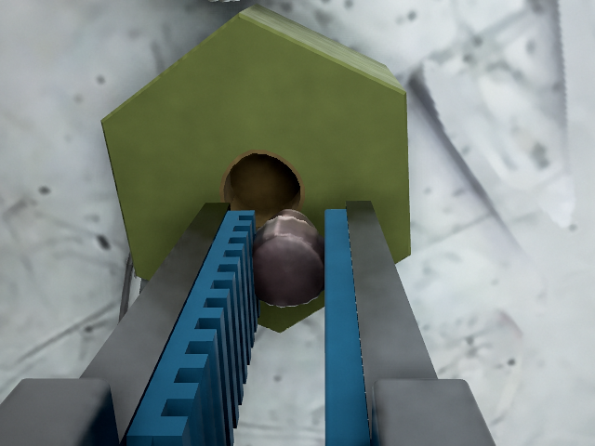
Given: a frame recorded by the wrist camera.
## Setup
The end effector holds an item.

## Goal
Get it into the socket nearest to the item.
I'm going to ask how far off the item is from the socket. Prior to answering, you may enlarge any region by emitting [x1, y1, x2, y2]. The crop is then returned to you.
[140, 90, 390, 340]
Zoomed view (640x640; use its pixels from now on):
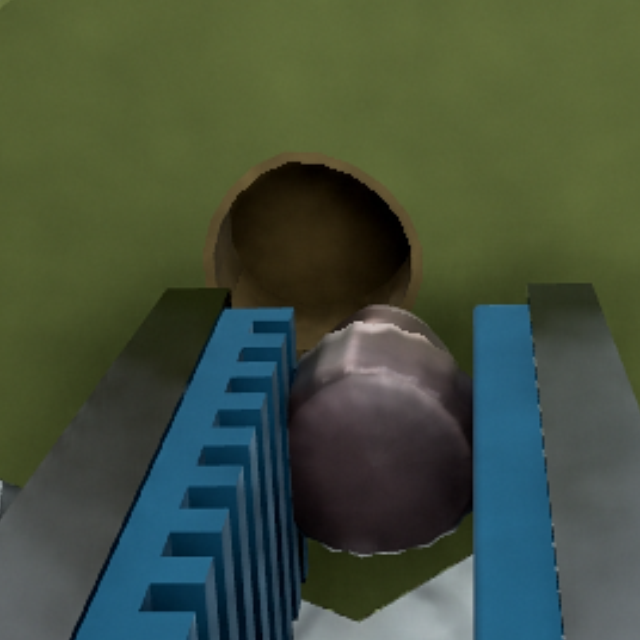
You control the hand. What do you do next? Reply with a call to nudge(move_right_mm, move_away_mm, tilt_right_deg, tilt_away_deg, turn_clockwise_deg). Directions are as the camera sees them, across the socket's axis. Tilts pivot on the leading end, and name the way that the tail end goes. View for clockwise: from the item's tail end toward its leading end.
nudge(-5.6, -3.0, 0, 0, 0)
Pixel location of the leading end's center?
[385, 359]
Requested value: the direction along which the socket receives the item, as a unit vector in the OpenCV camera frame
[0.03, -0.39, 0.92]
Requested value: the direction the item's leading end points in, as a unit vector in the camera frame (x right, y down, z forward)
[0.03, -0.39, 0.92]
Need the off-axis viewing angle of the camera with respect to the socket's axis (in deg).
20.3°
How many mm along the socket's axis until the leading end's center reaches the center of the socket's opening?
7.2 mm
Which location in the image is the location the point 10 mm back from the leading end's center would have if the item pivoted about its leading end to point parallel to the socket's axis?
[379, 431]
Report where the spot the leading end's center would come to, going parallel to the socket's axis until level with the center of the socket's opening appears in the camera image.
[389, 315]
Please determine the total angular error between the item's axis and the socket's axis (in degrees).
0.4°
